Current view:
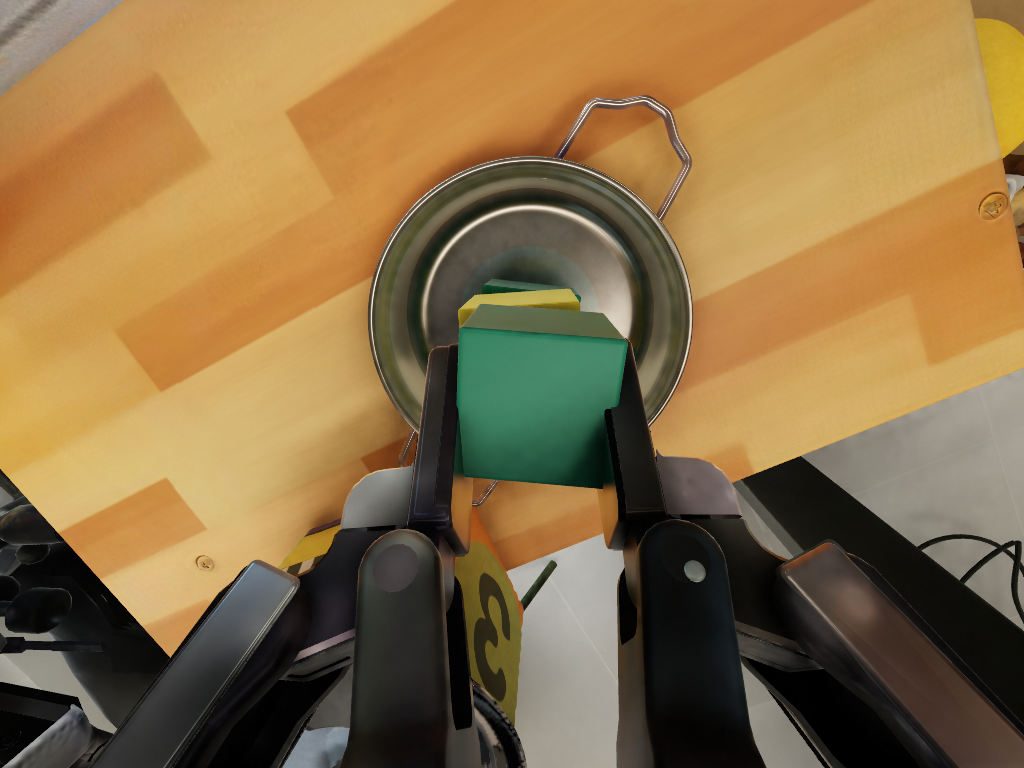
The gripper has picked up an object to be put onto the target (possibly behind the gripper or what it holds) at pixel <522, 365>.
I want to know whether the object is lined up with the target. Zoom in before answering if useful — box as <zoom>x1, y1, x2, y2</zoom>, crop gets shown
<zoom>440, 220, 750, 530</zoom>
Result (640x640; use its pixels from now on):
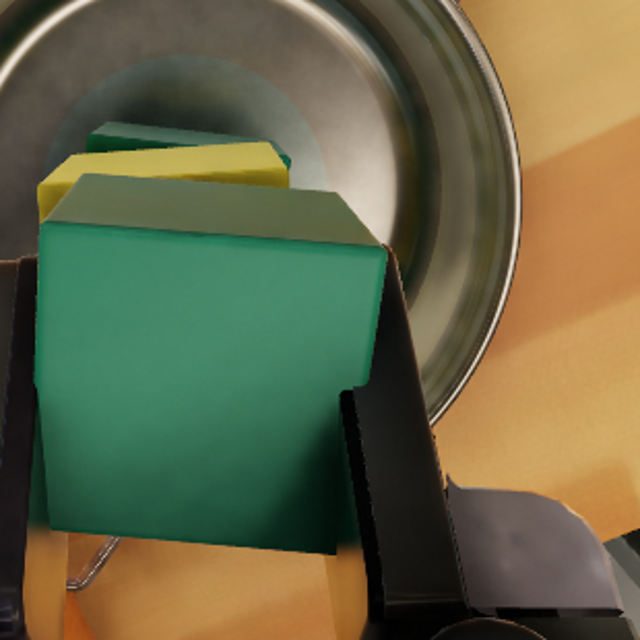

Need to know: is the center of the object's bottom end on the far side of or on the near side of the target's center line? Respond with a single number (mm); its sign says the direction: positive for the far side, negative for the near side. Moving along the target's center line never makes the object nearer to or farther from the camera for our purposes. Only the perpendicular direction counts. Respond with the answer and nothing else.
0.2

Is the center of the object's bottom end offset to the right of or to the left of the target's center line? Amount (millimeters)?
Right, 3.4 mm

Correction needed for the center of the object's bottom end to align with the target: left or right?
Left

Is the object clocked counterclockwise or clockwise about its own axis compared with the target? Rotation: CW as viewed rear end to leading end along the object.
Clockwise

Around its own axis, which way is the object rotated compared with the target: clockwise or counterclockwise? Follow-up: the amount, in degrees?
Clockwise, 8°

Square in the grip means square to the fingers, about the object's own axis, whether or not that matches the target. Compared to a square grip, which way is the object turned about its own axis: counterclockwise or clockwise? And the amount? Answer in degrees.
Clockwise, 7°

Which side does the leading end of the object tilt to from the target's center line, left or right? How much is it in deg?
0°

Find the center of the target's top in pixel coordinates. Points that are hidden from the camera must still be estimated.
(169, 299)

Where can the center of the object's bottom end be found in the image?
(198, 305)

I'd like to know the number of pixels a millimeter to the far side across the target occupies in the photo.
8.2

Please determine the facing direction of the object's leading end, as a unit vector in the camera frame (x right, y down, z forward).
[0.05, -0.31, 0.95]

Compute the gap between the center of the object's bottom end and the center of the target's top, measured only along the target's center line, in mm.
1.2 mm

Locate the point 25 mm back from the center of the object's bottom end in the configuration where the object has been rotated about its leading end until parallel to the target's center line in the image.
(199, 378)

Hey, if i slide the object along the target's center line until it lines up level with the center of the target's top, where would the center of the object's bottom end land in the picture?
(198, 303)
